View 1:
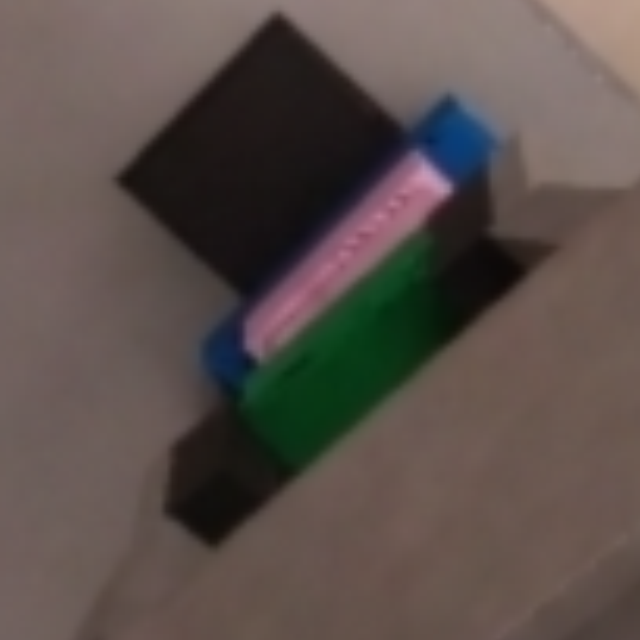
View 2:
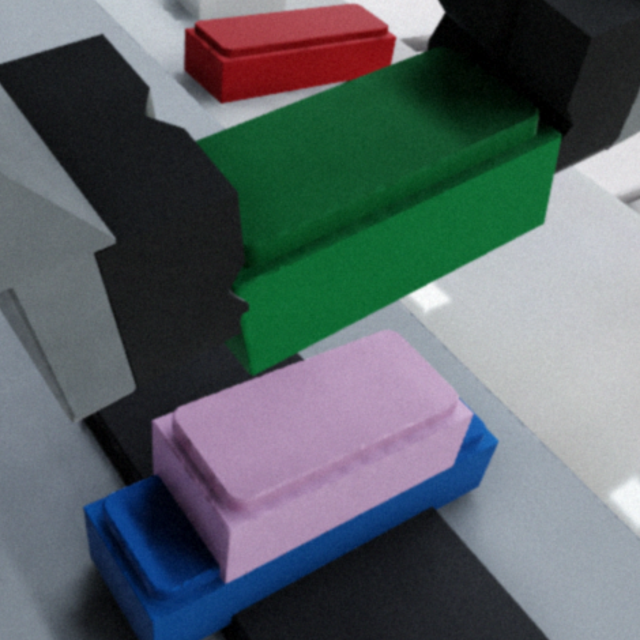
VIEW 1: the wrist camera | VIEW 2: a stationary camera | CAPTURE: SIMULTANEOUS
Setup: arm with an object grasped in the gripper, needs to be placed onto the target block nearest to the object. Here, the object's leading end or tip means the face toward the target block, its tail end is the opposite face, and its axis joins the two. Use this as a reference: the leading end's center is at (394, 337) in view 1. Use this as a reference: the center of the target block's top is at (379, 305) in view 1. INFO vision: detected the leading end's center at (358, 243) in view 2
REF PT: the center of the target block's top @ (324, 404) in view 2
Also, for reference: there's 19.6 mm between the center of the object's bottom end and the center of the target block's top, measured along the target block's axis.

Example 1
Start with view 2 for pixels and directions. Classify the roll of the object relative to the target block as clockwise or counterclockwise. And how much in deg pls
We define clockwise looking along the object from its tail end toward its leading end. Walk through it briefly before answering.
Across its leading end, its midline runs from (203, 318) to (491, 179)
Matched to the target block, that would run from (205, 319) to (489, 178)
So it's rolled about 1° clockwise
So: 1° clockwise
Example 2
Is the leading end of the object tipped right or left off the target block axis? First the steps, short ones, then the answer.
Leading end at (358, 243)
10 mm back along its center line: (355, 150)
If it were straight, that would be at (378, 145)
The difference has a component of 21.5 px left
At about 12.16 px/mm, that's 21.5 / 12.16 = 1.8 mm
Its tail end leans asin(1.8 / 10) = 10° that way, so its leading end points right
So: Right
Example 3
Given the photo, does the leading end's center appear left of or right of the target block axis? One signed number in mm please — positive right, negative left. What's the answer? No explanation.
0.2
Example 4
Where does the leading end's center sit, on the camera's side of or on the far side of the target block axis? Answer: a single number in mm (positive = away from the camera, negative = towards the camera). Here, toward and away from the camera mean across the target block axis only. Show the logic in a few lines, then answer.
View 2: leading end at (358, 243), target block at (324, 404)
View 1: leading end at (394, 337), target block at (379, 305)
Let g be the gap along the axis, d the offset away from view 2's camera, and s the offset to the right in view 2
s ≈ 0.2 mm
In view 2 it looks 15.1 mm out along the axis: 0.69 g + 0.73 d = 15.1
In view 1 it looks 4.0 mm out along the axis: 0.31 g - 0.93 d + 0.19 s = 4.0
Solving: g = 19.5 mm, d = 2.2 mm
So: 2.2
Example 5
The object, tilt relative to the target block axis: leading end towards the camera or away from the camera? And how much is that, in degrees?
7° away
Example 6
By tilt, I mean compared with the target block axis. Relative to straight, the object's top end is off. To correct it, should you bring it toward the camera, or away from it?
away
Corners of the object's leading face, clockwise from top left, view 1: (247, 374), (447, 200), (547, 299), (344, 468)
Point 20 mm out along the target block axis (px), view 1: (394, 359)
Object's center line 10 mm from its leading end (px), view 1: (387, 379)
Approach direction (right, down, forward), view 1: [-0.02, -0.14, 0.99]
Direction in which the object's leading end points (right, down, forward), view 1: [0.15, -0.27, 0.95]
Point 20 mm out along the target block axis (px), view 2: (354, 254)
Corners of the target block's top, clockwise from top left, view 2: (164, 408), (393, 324), (467, 400), (235, 507)
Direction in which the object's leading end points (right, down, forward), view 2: [-0.01, 0.60, 0.80]
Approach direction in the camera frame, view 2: [-0.20, 0.67, 0.72]
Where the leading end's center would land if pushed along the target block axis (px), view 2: (329, 389)
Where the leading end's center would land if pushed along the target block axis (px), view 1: (380, 286)
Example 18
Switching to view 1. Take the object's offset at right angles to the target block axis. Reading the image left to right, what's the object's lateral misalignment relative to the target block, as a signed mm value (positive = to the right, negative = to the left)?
+0.7 mm
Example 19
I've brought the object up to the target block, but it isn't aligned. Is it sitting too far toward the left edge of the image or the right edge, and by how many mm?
The right edge, 0.7 mm
